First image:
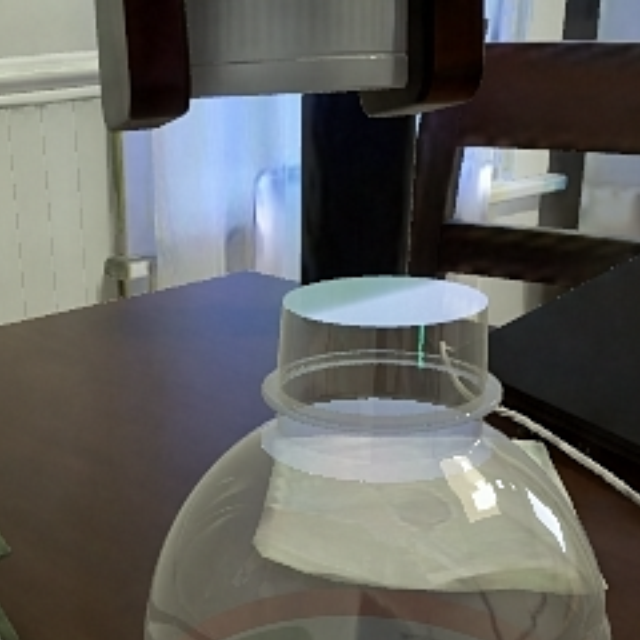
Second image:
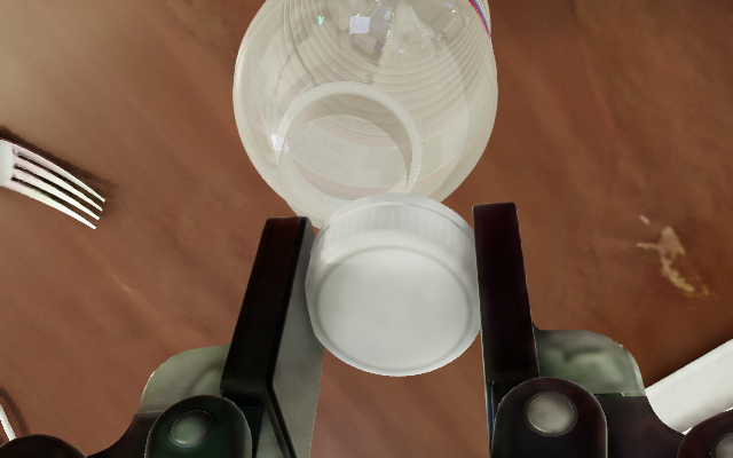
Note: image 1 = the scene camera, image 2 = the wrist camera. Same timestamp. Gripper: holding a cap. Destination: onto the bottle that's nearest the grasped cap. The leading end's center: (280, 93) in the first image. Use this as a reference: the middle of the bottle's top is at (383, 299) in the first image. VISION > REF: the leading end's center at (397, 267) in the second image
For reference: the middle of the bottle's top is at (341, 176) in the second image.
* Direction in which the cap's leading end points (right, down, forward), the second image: [0.09, -0.53, 0.84]
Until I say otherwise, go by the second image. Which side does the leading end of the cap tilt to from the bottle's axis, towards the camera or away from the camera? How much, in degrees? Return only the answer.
4° towards
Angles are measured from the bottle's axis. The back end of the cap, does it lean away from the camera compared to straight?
Yes
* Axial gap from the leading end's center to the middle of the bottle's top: 23.8 mm
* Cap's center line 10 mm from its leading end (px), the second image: (393, 304)
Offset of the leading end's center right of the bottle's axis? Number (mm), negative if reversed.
12.7
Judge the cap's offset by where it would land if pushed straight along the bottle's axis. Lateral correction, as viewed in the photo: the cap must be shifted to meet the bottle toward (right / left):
Left
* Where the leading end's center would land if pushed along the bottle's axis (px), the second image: (404, 204)
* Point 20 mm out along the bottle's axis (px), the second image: (327, 225)
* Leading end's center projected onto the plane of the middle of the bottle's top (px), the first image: (279, 294)
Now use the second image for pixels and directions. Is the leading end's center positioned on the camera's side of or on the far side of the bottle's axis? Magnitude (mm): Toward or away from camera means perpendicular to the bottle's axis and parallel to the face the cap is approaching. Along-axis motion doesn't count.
3.1 mm to the far side
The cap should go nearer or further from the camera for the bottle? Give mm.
Nearer, 3.1 mm.
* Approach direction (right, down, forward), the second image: [0.09, -0.47, 0.88]
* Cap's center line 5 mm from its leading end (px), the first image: (280, 46)
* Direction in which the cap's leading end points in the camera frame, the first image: [0.05, 0.93, 0.36]
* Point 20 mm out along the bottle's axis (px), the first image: (391, 126)
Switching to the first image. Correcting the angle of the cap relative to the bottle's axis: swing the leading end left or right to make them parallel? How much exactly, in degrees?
1° left
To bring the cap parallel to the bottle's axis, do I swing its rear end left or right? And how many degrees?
1° right
